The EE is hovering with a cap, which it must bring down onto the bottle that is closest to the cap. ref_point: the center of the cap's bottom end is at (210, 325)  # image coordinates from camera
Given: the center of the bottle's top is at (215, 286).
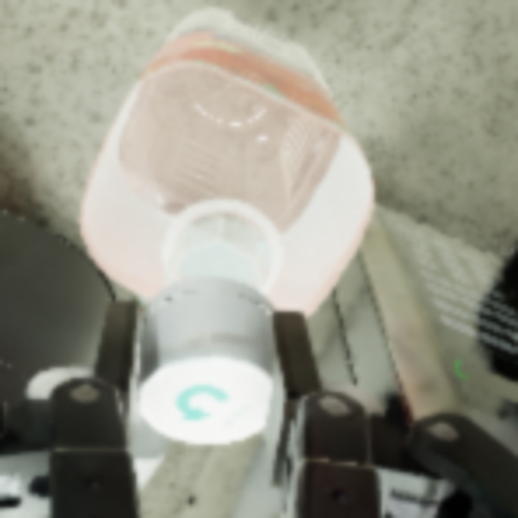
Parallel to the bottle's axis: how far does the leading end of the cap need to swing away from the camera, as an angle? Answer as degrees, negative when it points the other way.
19
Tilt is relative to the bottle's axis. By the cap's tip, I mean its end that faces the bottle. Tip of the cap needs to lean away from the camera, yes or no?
Yes
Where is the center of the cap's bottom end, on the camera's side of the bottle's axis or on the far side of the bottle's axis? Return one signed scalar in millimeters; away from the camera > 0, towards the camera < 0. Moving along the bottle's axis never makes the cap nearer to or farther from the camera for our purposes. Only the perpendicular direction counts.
0.7
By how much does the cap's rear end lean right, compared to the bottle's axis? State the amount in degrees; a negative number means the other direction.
3
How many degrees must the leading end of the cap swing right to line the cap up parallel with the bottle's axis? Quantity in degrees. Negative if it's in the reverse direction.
3
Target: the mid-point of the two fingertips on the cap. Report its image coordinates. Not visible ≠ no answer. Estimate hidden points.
(202, 344)
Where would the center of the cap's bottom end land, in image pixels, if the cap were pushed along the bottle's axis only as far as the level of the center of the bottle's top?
(213, 289)
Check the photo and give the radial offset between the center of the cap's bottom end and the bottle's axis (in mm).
0.8
